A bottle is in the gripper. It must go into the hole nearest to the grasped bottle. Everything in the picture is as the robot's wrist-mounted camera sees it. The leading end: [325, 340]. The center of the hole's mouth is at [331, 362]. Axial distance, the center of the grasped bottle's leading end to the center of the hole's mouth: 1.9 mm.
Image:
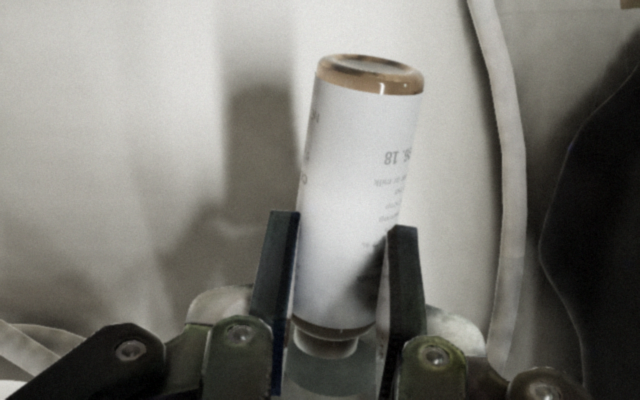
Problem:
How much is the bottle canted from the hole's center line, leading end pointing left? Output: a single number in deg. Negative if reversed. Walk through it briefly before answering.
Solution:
Leading end at [325, 340]
50 mm back along its center line: [357, 151]
If it were straight, that would be at [348, 157]
The difference has a component of 8.7 px right
At about 4.5 px/mm, that's 8.7 / 4.5 = 1.9 mm
Its rear end leans asin(1.9 / 50) = 2° that way, so its leading end points left
Answer: 2
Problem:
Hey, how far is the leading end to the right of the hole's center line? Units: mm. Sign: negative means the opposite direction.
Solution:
-2.3
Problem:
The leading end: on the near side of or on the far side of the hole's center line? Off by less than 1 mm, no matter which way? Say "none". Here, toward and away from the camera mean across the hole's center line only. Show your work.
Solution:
Leading end at [325, 340], hole at [331, 362]
Gap along the axis ≈ 1.9 mm
Pushed straight in, it lands at [324, 346]
Its miss has a component of 14.0 px to the far side
Scale that way ≈ 2.54 px/mm
Offset = 14.0 / 2.54 = 5.5 mm
Answer: far side
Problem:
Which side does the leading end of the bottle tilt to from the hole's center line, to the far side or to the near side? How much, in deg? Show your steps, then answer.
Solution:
Leading end at [325, 340]
50 mm back along its center line: [357, 151]
If it were straight, that would be at [348, 157]
The difference has a component of 8.2 px to the far side
At about 1.72 px/mm, that's 8.2 / 1.72 = 4.8 mm
Its rear end leans asin(4.8 / 50) = 6° that way, so its leading end points to the near side
Answer: 6 degrees to the near side
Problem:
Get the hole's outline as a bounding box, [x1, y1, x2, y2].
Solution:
[281, 331, 382, 396]
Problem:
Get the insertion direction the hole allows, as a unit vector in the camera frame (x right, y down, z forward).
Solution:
[-0.10, 0.89, 0.44]
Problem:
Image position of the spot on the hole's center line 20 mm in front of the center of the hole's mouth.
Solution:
[340, 293]
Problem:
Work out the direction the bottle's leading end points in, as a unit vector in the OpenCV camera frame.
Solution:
[-0.14, 0.92, 0.36]
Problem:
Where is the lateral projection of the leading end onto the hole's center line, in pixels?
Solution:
[332, 355]
